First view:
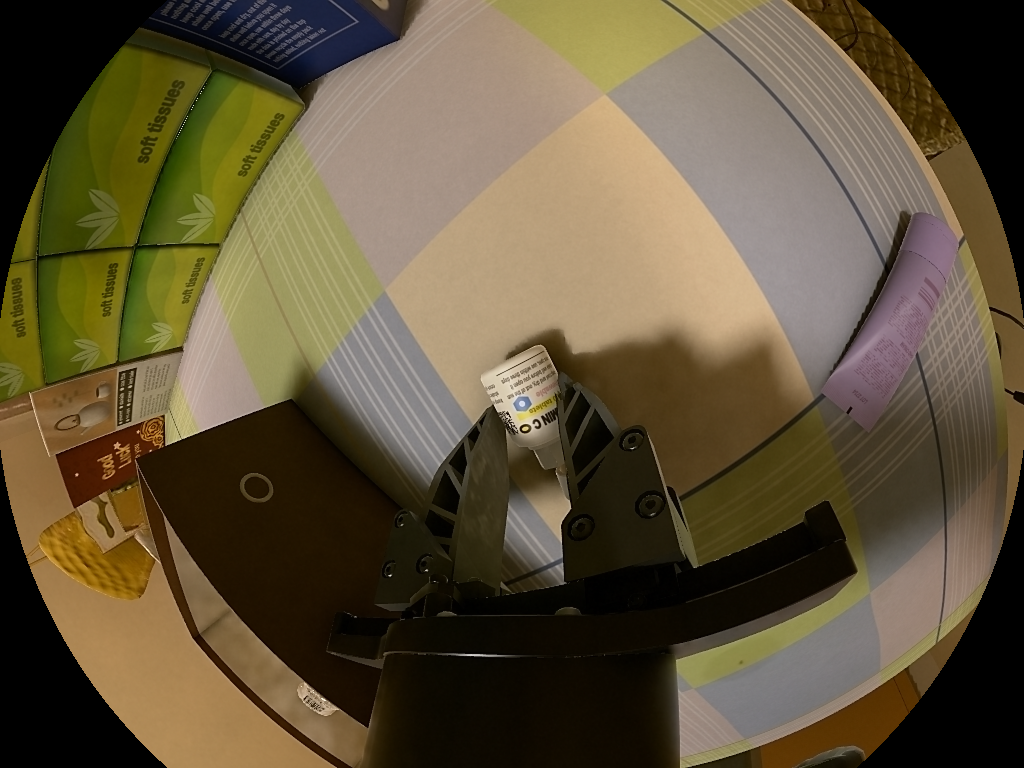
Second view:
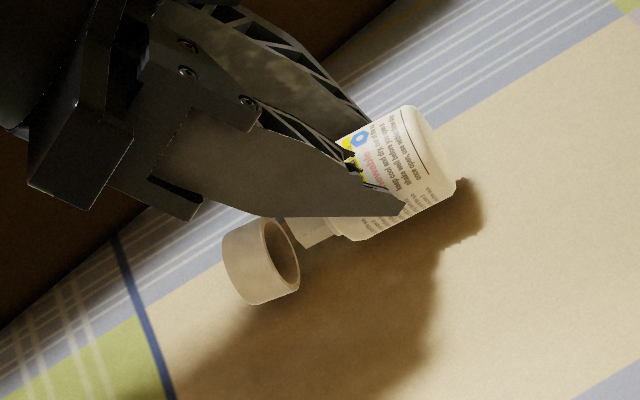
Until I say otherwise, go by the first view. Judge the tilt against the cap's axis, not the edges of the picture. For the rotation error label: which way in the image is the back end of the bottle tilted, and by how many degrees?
Left, 7.7°

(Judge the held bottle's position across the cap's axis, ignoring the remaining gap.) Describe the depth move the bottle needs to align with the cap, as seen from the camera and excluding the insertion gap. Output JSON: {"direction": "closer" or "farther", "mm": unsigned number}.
{"direction": "farther", "mm": 2.3}

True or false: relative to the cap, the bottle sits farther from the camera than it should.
False

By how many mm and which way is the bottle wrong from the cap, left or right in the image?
7.6 mm left

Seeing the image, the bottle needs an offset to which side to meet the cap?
The right

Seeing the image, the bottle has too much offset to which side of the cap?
The left
